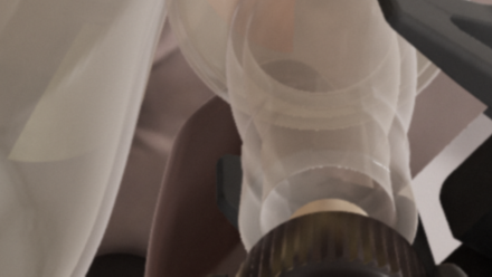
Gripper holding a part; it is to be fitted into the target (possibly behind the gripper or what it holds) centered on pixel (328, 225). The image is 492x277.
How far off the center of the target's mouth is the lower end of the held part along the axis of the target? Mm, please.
5.1 mm
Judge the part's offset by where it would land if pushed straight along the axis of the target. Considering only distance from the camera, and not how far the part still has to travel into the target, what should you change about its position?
Move it farther from the camera
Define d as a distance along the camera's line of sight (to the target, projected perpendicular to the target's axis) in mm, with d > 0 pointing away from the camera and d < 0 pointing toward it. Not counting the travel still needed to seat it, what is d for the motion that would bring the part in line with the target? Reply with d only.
1.6
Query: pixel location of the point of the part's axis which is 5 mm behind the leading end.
(330, 258)
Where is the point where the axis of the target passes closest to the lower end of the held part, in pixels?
(329, 247)
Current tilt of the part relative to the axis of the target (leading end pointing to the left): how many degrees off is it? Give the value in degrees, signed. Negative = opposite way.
0
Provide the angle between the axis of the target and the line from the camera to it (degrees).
41°
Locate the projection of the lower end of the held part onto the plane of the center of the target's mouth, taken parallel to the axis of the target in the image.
(328, 217)
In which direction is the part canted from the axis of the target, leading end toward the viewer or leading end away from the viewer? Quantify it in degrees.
away, 10°
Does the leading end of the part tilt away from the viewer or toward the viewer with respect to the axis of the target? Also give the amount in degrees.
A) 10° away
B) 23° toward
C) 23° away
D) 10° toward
A
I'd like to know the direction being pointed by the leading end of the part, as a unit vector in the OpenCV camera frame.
[-0.01, -0.20, 0.98]
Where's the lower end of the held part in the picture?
(329, 239)
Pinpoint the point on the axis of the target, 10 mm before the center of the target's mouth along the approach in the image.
(330, 270)
